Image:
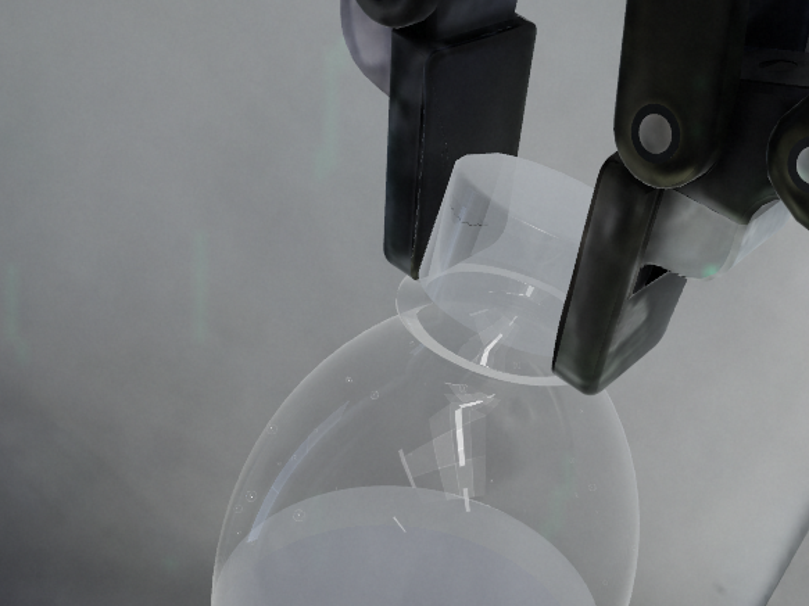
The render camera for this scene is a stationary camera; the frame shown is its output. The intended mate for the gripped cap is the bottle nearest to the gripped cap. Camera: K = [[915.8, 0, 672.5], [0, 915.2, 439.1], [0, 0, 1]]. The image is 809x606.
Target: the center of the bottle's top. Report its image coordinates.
(508, 313)
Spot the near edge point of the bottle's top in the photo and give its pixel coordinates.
(493, 365)
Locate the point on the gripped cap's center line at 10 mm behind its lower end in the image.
(537, 246)
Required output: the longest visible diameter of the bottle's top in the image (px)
221
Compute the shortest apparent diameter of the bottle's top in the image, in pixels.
98
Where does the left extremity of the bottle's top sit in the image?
(400, 279)
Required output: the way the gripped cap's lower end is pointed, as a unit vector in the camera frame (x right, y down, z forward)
[-0.42, 0.79, 0.45]
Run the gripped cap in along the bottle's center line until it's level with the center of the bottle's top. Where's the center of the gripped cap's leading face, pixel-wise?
(512, 312)
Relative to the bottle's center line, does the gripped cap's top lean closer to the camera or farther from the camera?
Farther
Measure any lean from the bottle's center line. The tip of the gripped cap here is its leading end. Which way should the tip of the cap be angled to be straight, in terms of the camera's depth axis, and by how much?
Away from the camera, 3°
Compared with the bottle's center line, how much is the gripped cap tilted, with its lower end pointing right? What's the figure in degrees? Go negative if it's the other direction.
-5
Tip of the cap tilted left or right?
Left
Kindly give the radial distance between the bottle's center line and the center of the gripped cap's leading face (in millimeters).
1
